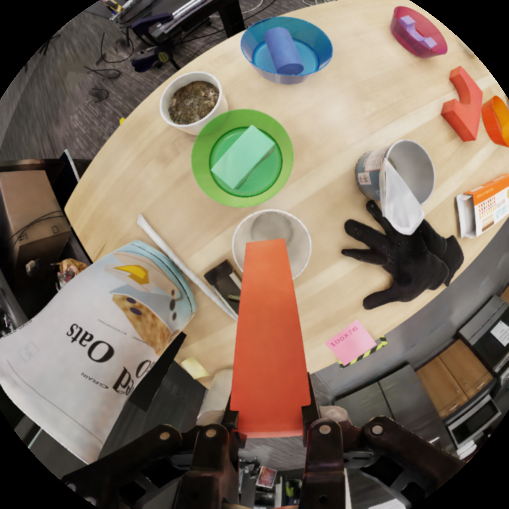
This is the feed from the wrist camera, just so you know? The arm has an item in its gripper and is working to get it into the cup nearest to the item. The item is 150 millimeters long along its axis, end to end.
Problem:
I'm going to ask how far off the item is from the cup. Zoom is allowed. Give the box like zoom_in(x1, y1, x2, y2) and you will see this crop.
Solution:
zoom_in(110, 150, 380, 420)
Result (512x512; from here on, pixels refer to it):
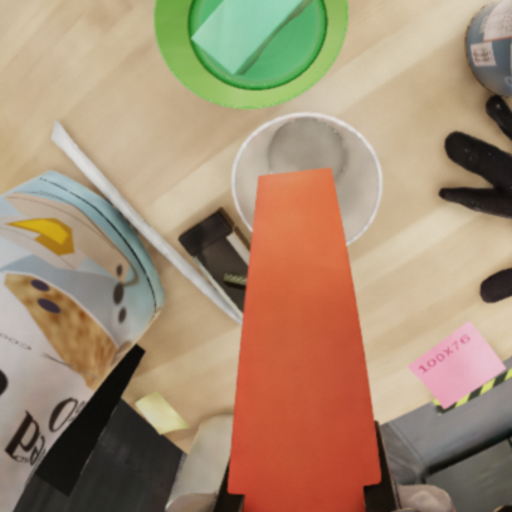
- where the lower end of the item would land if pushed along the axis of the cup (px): (299, 198)
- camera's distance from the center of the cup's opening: 20.0 cm
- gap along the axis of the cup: 0.58 cm

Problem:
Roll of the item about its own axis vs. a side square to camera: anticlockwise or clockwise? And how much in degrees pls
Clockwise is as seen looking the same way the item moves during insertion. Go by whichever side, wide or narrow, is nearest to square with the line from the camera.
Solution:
4 degrees anticlockwise
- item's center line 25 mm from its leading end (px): (300, 233)
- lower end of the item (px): (298, 202)
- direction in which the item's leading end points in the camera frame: [0.02, -0.56, 0.83]
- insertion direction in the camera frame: [0.08, -0.30, 0.95]

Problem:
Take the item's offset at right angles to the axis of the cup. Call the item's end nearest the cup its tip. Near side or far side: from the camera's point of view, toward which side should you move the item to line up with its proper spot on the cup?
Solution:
Near side

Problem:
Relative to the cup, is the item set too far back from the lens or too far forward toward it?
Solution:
Too far back from the lens, 5.6 mm.

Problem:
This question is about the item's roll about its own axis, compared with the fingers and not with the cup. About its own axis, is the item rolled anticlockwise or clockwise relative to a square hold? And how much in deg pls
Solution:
1 degree clockwise
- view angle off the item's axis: 35 degrees
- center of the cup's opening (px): (306, 188)

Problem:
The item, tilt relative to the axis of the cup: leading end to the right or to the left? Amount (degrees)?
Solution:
3 degrees left

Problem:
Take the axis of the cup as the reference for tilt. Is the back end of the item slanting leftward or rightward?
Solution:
It slants rightward.

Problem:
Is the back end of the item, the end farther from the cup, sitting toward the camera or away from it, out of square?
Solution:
Away from it

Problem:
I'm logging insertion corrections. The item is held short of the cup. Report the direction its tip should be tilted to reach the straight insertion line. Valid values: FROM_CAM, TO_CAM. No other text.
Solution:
FROM_CAM
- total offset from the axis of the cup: 0.67 cm
